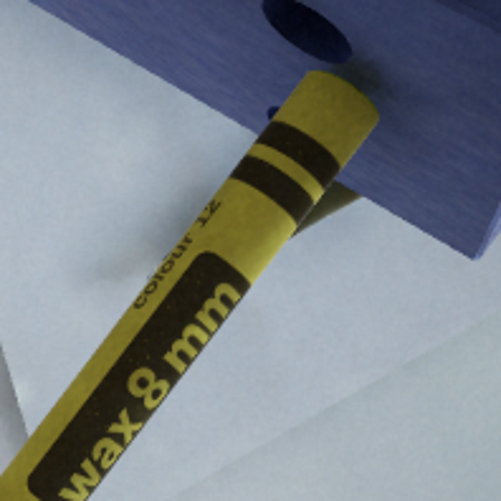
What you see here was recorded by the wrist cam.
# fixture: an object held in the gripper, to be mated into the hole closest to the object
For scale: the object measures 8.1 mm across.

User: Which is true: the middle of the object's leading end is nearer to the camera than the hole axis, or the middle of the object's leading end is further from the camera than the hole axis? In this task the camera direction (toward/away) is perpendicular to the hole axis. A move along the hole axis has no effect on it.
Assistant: Further

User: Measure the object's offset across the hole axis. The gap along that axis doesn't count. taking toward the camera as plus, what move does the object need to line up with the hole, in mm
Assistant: +2 mm

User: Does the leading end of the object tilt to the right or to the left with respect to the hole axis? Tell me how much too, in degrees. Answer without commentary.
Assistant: Right, 1°

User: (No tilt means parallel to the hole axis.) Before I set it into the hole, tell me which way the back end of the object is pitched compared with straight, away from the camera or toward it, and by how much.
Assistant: Away from the camera by 2°

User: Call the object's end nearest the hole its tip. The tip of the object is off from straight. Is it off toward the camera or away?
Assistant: toward

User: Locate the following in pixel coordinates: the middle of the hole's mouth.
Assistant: [306, 30]

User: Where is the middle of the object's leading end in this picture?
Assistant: [344, 94]

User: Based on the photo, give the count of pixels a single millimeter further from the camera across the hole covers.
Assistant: 4.1

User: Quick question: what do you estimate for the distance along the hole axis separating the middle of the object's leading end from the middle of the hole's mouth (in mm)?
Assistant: 2 mm

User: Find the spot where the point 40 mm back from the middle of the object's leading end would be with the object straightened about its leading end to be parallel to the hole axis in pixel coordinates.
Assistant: [92, 435]

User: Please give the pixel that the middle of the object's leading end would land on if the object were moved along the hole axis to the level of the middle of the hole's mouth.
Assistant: [358, 75]
